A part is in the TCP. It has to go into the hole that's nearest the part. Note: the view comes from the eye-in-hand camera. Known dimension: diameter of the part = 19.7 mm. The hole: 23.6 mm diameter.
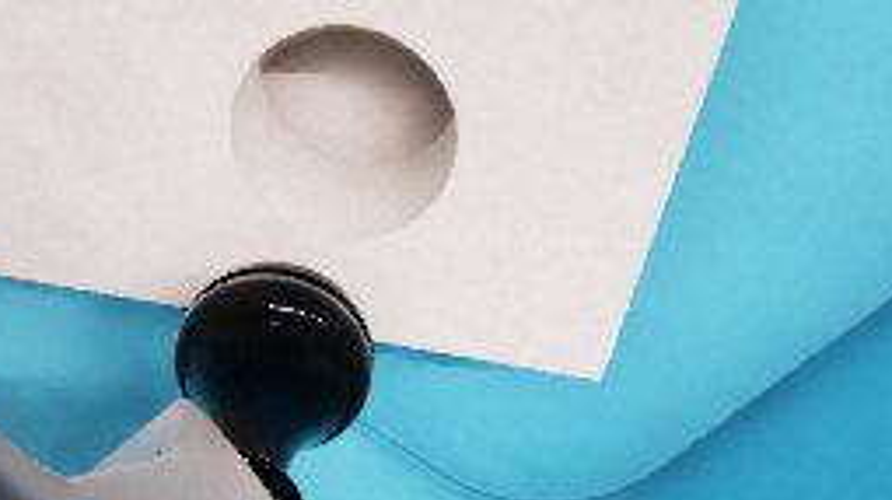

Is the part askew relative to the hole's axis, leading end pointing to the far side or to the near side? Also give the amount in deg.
Far side, 2 deg
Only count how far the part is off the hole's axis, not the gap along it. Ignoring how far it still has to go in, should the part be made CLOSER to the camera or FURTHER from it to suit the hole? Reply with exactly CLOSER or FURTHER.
CLOSER
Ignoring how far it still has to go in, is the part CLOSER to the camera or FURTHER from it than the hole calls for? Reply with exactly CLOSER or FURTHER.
FURTHER
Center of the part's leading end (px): (280, 340)
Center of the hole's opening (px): (342, 139)
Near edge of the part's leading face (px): (303, 261)
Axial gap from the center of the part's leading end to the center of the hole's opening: 17 mm
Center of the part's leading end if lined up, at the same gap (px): (317, 227)
